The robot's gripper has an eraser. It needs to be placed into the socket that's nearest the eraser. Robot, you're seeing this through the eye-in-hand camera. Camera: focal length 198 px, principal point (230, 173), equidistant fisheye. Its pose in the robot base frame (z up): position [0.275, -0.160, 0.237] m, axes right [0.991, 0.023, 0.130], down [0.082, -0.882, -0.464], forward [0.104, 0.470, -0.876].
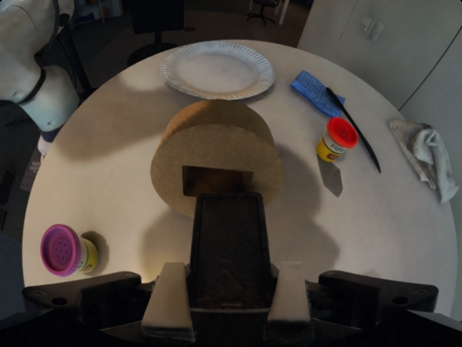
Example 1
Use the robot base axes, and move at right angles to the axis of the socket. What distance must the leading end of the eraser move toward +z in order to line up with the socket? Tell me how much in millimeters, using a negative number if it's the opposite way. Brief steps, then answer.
Move to the right ≈ -10.9 mm, along [1.00, 0.03, 0.09]
Move away from the viewer ≈ -9.6 mm, along [0.10, -0.33, -0.94]
z: -10.9 × 0.09 + -9.6 × -0.94 = 8.0 mm
Answer: 8.0
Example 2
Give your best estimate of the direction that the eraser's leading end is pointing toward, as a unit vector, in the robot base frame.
[0.00, 0.97, -0.25]
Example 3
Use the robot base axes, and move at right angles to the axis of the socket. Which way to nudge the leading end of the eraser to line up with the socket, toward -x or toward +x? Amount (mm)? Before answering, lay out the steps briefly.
Move to the right ≈ -10.9 mm, along [1.00, 0.03, 0.09]
Move away from the viewer ≈ -9.6 mm, along [0.10, -0.33, -0.94]
x: -10.9 × 1.0 + -9.6 × 0.1 = -11.9 mm
Answer: -x, 11.9 mm
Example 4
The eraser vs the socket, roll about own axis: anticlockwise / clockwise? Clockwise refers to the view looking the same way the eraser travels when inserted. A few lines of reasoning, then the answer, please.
Across its leading end, its midline runs from (201, 202) to (258, 202)
Matched to the socket, that would run from (200, 200) to (257, 204)
So it's rolled about 8° anticlockwise
Answer: anticlockwise
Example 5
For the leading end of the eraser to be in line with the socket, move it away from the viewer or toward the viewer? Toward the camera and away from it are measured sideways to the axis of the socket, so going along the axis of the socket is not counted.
toward
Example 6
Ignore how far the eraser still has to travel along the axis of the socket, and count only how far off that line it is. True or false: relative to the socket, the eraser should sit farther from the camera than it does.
False
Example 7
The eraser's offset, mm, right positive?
10.9 mm
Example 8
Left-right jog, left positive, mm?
10.9 mm
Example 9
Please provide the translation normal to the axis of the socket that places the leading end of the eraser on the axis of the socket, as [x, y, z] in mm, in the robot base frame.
[-11.8, 2.8, 8.0]
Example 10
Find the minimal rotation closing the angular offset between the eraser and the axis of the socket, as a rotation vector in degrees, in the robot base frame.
[-5, 0, 0]
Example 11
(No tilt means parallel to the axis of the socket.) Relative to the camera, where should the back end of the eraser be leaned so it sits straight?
Toward the camera
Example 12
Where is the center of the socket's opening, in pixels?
(216, 184)
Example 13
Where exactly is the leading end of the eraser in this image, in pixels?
(229, 202)
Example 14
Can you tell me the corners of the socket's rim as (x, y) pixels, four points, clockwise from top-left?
(181, 165), (254, 171), (245, 200), (183, 195)
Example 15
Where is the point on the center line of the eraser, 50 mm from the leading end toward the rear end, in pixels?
(230, 262)
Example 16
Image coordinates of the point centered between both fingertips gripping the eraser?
(230, 277)
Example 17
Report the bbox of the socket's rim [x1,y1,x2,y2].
[181, 165, 254, 200]
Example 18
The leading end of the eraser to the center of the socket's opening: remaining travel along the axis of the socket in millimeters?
10.7 mm
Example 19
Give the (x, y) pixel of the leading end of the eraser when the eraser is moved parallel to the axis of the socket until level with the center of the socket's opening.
(229, 192)
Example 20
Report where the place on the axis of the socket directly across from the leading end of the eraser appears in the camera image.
(215, 194)
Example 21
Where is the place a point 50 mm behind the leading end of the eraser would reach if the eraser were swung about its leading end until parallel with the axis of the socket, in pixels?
(230, 260)
